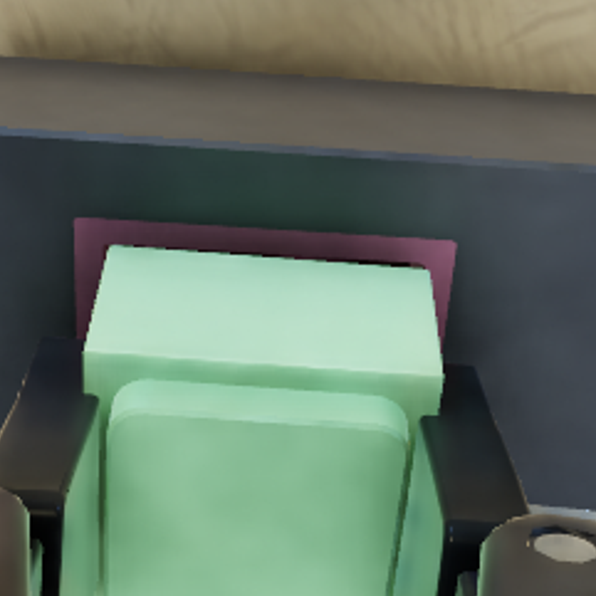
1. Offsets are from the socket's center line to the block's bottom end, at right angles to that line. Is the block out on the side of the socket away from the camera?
No
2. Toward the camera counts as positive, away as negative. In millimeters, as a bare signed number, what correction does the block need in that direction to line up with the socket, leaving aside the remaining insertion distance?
-2
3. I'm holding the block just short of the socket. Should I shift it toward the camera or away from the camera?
I should shift it away from the camera.
